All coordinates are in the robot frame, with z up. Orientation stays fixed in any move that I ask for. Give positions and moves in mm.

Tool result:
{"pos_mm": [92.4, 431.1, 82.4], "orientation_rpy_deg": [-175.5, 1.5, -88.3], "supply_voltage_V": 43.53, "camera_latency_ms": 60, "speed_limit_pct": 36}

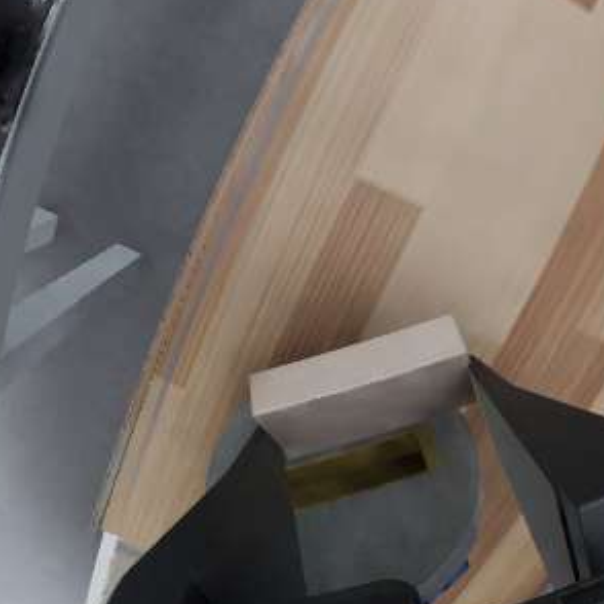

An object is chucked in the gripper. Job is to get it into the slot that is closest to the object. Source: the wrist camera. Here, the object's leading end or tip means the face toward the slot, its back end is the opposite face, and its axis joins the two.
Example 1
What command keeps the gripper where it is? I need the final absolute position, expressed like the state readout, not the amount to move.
[92.4, 431.1, 82.4]
